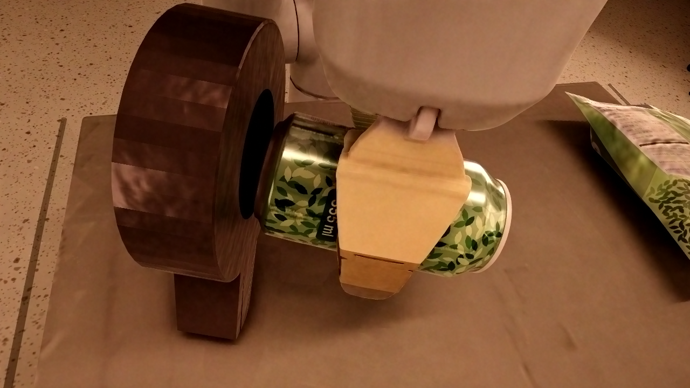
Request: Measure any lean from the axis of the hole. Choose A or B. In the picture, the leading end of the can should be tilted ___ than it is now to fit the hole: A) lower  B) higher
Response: A

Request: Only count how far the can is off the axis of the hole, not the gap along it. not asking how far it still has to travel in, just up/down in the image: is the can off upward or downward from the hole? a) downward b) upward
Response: a

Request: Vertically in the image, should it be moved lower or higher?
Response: Higher

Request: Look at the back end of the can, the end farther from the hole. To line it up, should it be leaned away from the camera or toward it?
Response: Toward it
